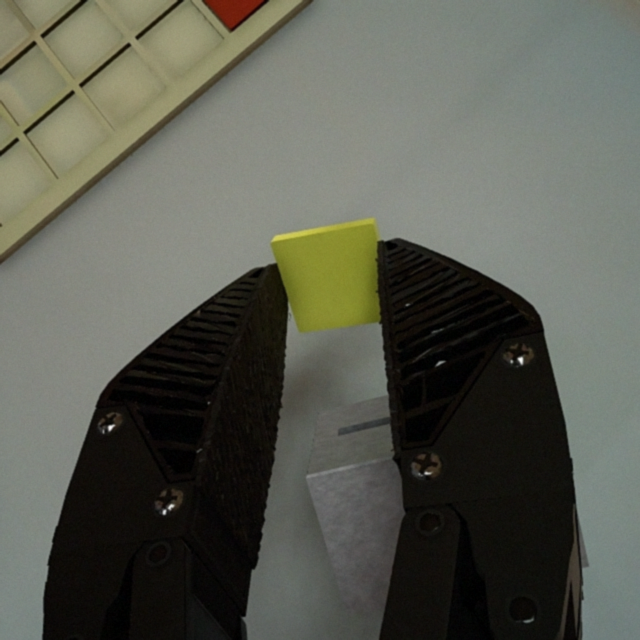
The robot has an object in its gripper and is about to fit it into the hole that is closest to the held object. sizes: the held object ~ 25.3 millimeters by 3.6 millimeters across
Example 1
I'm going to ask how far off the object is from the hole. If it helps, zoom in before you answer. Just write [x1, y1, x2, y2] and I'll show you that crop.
[150, 110, 490, 450]
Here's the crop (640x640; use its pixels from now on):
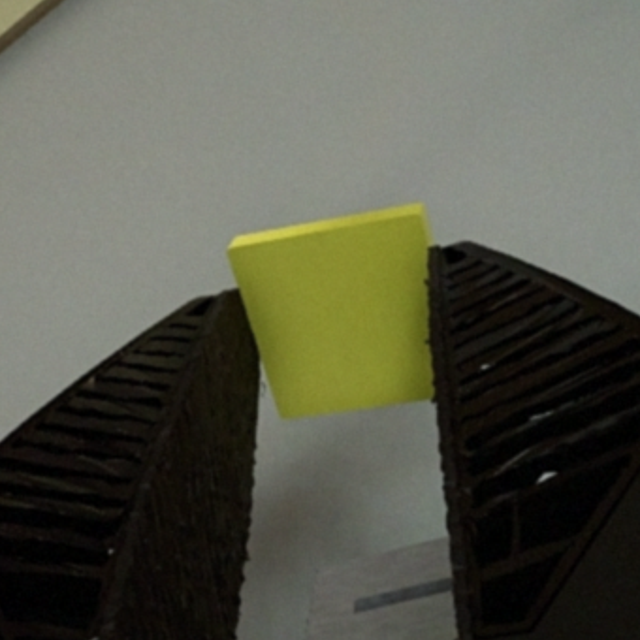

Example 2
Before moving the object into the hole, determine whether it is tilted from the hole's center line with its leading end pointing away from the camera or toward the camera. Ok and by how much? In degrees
15 degrees away

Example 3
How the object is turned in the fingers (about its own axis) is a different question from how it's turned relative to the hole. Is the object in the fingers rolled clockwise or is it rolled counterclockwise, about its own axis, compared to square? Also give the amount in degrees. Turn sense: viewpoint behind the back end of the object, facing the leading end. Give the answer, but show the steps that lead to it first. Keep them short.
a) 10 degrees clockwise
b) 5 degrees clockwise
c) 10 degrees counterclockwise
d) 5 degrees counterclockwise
Across its leading end, its midline runs from (283, 413) to (466, 387)
Square in the fingers, that would run from (281, 417) to (467, 383)
So it's rolled about 5° clockwise
Answer: b

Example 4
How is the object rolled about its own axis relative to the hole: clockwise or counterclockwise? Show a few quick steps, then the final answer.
Across its leading end, its midline runs from (283, 413) to (466, 387)
Matched to the hole, that would run from (281, 423) to (466, 378)
So it's rolled about 12° clockwise
Answer: clockwise

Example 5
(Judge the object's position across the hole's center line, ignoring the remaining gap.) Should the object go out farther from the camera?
No

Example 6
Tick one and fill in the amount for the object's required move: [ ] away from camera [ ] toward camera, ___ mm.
Toward camera, 2.6 mm
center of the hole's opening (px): (449, 584)
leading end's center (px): (373, 400)
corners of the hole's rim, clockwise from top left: (354, 600), (545, 554), (549, 567), (353, 613)
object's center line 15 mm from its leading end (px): (344, 299)
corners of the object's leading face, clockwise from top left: (286, 406), (467, 381), (465, 394), (280, 420)
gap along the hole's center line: 26.5 mm
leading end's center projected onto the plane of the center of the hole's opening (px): (423, 583)
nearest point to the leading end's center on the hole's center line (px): (399, 398)
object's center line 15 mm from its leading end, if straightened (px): (342, 292)
